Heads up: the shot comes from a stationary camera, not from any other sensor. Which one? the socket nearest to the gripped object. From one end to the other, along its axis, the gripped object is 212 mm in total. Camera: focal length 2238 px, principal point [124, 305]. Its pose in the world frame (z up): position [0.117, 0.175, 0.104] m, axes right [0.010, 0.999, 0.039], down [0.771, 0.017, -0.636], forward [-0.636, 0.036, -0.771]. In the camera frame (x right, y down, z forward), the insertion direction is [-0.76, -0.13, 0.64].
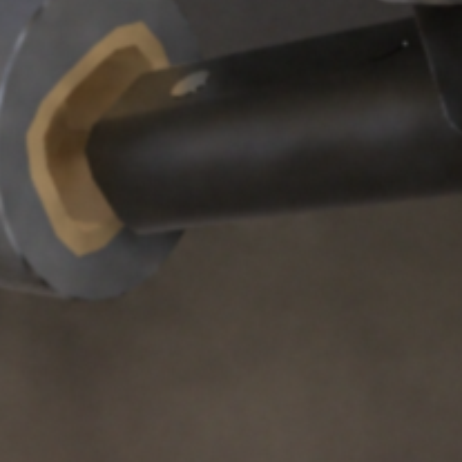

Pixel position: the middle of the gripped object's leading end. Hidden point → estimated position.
[146, 151]
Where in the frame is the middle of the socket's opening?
[109, 137]
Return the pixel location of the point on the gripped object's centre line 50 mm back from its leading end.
[378, 110]
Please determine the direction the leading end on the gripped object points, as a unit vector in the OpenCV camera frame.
[-0.66, 0.06, 0.75]
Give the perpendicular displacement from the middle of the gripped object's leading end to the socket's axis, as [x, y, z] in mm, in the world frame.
[0.7, -2.5, 3.4]
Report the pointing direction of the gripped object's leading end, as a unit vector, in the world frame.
[-0.43, -0.63, -0.64]
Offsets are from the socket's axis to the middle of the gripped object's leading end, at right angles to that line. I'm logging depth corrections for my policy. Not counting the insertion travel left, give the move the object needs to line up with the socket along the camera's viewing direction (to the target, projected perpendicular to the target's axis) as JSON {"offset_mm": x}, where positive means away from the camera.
{"offset_mm": -3.9}
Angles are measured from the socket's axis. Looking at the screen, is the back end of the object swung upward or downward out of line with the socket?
upward
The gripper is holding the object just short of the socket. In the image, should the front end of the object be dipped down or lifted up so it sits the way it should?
up
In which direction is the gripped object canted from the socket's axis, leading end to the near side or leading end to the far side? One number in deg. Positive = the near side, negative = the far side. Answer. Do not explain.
-9
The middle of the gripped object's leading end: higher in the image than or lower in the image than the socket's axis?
Lower
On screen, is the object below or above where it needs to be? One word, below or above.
below
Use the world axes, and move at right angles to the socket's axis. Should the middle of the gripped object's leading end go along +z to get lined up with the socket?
Yes
